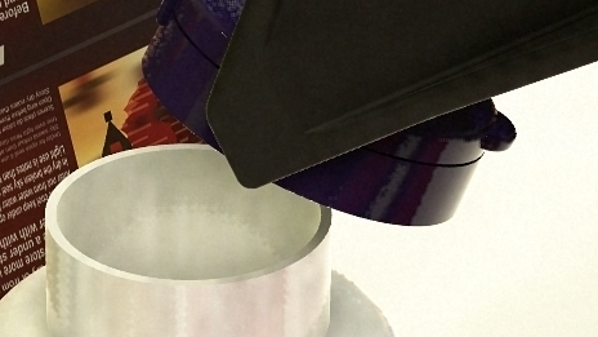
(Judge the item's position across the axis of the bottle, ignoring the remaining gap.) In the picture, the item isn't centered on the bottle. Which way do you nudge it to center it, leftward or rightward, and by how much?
Leftward, 15.1 mm
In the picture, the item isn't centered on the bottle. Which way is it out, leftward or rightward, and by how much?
Rightward, 15.1 mm
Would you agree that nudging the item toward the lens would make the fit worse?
Yes
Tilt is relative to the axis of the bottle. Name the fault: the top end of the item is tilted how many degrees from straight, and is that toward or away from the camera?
7.7 degrees away from the camera
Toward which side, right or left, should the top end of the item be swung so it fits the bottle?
left
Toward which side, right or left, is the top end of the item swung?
right
